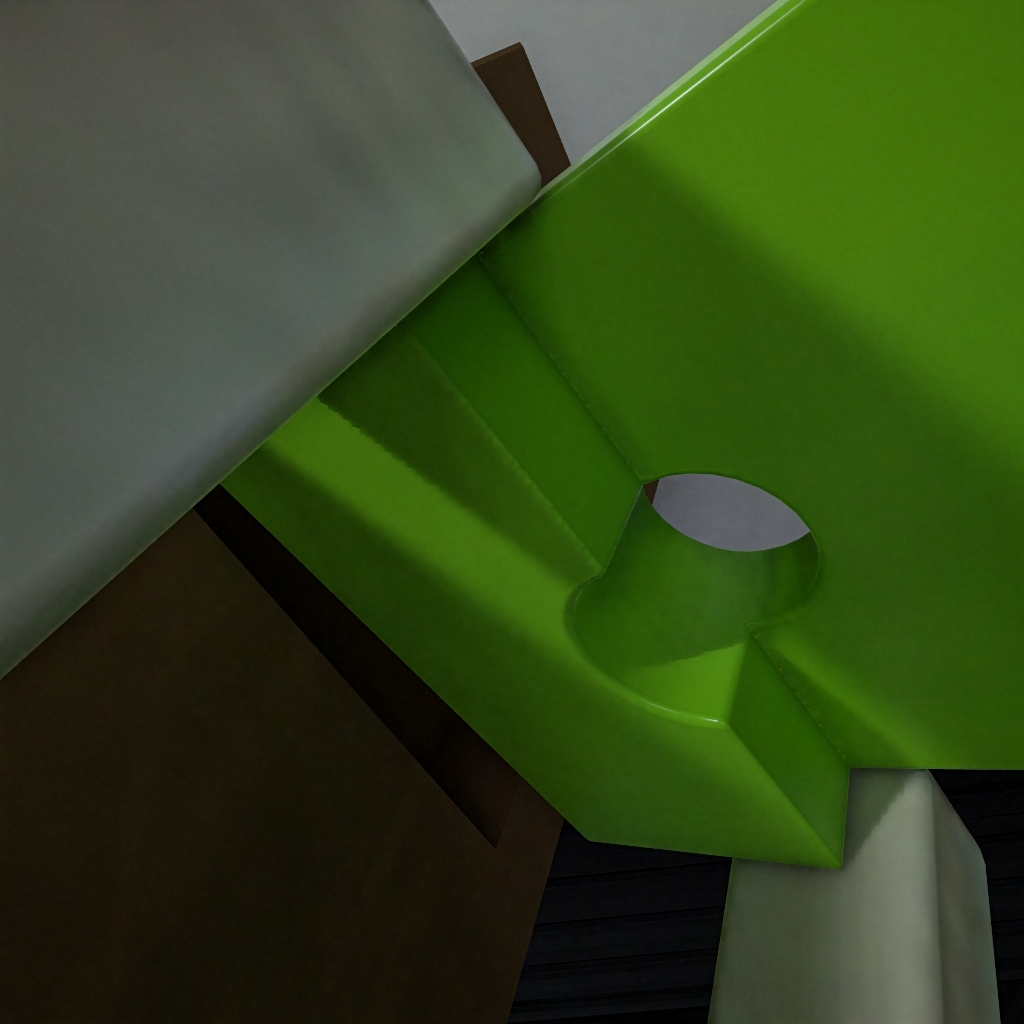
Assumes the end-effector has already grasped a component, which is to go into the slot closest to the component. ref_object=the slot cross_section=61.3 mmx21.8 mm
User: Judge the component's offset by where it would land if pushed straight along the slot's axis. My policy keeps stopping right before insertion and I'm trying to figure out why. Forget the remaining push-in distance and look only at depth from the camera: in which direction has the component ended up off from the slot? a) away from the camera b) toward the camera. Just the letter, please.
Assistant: a

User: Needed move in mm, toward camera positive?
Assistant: 2 mm

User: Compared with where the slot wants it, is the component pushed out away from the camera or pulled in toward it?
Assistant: Pushed out

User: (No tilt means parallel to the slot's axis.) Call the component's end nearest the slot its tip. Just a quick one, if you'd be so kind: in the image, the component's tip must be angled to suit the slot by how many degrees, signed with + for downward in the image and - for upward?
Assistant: -4°

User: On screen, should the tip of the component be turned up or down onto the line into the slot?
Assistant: up

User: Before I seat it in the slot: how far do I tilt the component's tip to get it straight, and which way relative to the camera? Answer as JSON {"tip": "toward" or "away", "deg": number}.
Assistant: {"tip": "toward", "deg": 12}
